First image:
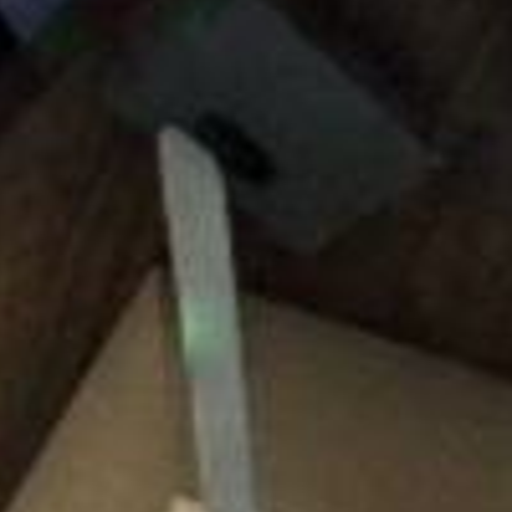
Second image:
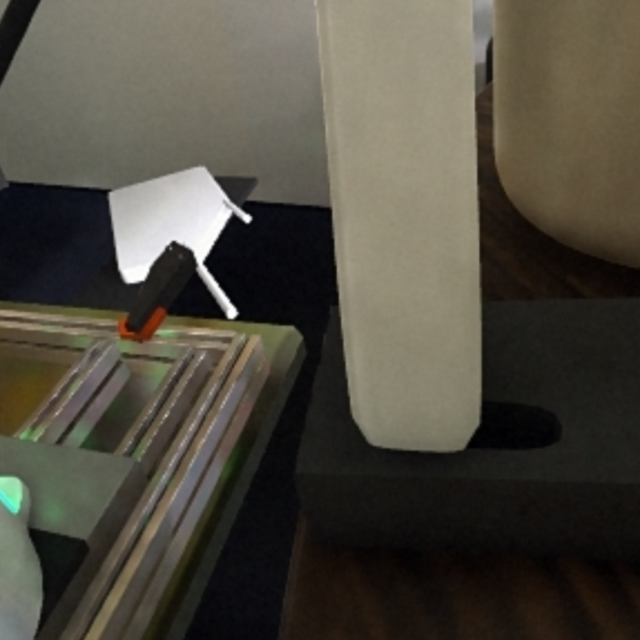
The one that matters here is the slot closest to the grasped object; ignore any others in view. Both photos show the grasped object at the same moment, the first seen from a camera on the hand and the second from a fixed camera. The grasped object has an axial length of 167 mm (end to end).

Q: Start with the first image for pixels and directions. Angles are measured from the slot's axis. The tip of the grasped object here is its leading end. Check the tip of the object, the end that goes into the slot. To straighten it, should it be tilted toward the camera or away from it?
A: Away from it
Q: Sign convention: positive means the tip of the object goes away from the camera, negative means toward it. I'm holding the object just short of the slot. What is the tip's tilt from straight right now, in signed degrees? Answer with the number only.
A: -4
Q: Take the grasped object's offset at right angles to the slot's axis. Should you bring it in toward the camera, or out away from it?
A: Out away from it
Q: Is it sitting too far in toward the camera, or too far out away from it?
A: Too far in toward the camera
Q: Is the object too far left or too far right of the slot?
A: left
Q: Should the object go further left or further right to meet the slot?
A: right
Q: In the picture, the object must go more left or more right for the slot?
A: More right
